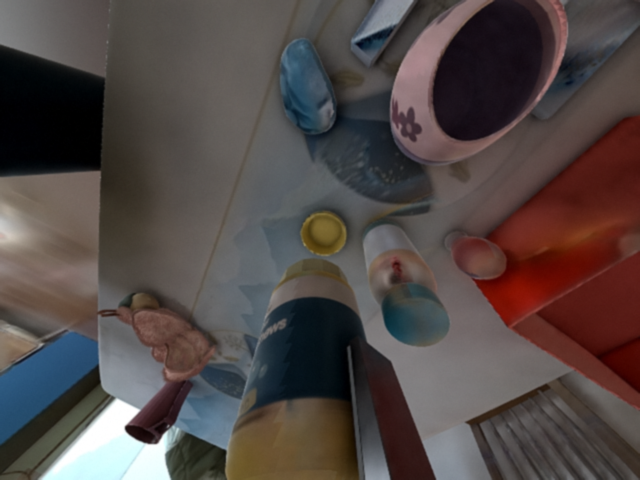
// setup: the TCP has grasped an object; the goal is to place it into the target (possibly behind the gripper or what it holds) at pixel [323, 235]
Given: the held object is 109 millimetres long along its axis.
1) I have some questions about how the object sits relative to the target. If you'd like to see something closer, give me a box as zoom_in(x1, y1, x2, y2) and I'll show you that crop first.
zoom_in(110, 90, 500, 480)
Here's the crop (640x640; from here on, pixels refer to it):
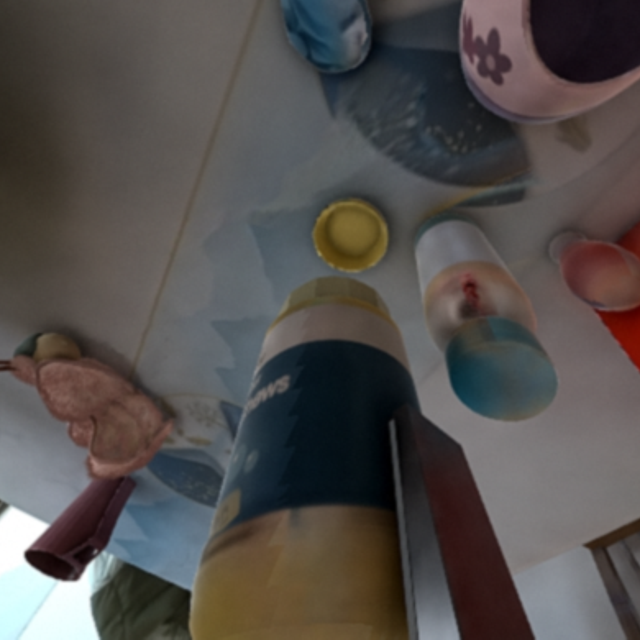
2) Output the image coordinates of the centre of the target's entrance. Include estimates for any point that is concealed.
(349, 238)
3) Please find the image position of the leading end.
(334, 320)
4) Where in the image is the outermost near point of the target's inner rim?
(359, 206)
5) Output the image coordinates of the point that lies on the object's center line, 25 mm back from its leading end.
(334, 359)
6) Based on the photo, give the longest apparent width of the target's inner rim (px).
70
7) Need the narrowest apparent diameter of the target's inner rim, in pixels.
64
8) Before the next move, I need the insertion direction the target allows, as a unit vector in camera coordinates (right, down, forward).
[0.14, -0.40, 0.91]
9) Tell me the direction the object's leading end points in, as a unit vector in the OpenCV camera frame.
[-0.02, -0.47, 0.88]
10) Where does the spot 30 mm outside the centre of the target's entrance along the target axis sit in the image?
(344, 254)
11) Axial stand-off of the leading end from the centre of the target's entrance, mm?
Unclear from this far: about 94 to 120 mm. A closer look would help.
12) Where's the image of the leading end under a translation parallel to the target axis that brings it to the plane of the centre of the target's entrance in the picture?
(356, 239)
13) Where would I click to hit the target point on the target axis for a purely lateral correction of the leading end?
(323, 318)
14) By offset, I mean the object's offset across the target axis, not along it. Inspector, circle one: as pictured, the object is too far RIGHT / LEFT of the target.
Right
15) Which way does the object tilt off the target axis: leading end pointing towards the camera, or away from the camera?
towards
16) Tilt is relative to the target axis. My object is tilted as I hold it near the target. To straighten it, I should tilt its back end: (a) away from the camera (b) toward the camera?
b
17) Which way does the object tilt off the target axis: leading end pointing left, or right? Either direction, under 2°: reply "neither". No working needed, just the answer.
left
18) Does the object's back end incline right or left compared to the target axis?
right
